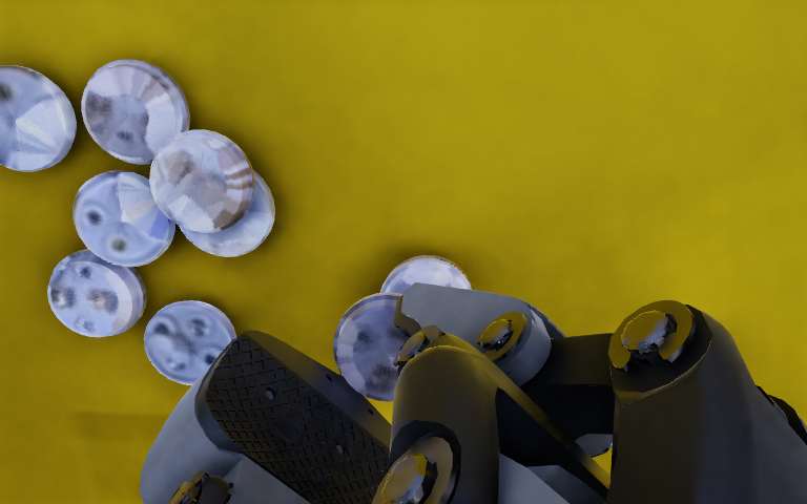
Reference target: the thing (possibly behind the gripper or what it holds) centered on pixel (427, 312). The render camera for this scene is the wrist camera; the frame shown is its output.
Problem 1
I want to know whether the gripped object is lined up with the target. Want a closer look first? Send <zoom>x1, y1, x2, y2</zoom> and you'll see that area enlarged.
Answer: <zoom>210, 120, 500, 410</zoom>
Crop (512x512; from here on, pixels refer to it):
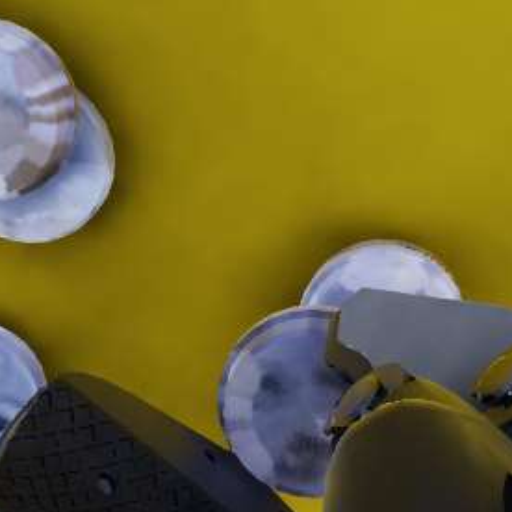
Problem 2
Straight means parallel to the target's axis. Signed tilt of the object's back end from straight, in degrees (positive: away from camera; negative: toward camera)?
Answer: -8°
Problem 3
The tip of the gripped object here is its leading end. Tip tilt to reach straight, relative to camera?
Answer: 8° toward the camera.
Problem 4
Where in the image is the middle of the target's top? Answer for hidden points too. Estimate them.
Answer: x=383, y=339
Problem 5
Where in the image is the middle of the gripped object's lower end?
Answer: x=316, y=397
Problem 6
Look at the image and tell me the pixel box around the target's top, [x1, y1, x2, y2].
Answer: [306, 267, 461, 408]
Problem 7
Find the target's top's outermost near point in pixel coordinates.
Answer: x=383, y=266
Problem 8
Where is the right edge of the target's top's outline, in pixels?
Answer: x=461, y=338
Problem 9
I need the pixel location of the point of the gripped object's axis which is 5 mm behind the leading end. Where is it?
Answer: x=312, y=410
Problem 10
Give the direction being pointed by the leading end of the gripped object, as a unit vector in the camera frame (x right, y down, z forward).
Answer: [0.07, -0.19, 0.98]
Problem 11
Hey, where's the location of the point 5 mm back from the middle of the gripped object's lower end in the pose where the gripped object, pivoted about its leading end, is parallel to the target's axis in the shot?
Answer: x=315, y=415
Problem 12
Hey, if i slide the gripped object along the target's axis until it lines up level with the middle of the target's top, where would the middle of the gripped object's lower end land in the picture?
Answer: x=319, y=345
